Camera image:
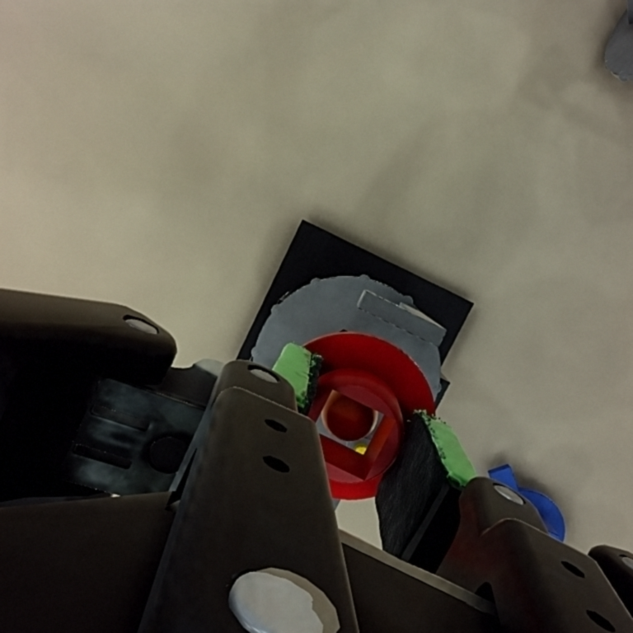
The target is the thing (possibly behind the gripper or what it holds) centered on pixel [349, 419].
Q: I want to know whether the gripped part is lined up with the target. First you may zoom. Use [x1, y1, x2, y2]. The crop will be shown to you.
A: [240, 300, 460, 520]
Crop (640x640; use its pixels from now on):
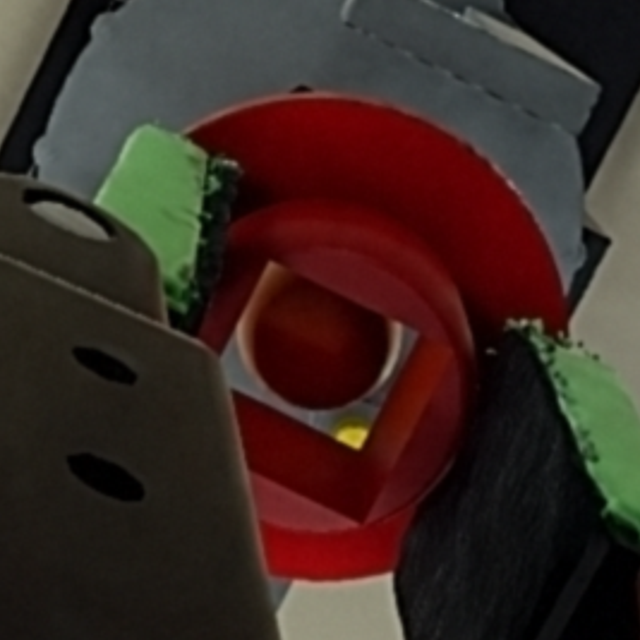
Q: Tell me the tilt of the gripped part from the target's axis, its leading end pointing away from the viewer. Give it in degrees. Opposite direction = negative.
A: -1
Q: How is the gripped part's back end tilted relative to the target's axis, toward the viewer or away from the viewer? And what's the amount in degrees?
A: 1° away
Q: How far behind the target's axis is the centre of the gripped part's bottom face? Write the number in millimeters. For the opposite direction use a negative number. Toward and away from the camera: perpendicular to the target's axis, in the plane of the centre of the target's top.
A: -1.5
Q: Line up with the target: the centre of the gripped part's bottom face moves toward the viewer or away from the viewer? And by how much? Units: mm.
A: 1.5 mm away
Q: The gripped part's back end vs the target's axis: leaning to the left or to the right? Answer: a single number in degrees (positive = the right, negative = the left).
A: -2
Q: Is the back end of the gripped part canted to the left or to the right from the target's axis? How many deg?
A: 2° left
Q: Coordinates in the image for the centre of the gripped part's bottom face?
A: (318, 330)
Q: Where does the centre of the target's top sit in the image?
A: (319, 346)
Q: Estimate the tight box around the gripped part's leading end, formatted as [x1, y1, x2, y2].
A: [79, 92, 561, 561]
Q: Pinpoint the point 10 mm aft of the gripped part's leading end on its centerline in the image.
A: (317, 368)
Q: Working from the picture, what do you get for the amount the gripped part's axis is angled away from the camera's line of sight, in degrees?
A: 17
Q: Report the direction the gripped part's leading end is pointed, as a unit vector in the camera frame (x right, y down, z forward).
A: [0.06, -0.12, 0.99]
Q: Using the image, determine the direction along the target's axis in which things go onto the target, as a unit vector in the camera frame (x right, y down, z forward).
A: [0.03, -0.11, 0.99]
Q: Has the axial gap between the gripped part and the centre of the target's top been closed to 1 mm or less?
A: yes
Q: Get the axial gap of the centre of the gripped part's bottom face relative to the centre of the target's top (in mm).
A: 0.7
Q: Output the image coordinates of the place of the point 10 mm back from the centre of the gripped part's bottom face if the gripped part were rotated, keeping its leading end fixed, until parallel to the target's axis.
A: (321, 366)
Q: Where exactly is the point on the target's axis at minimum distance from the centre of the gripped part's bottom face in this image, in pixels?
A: (319, 348)
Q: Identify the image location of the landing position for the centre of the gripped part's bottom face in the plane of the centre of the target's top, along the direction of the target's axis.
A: (317, 328)
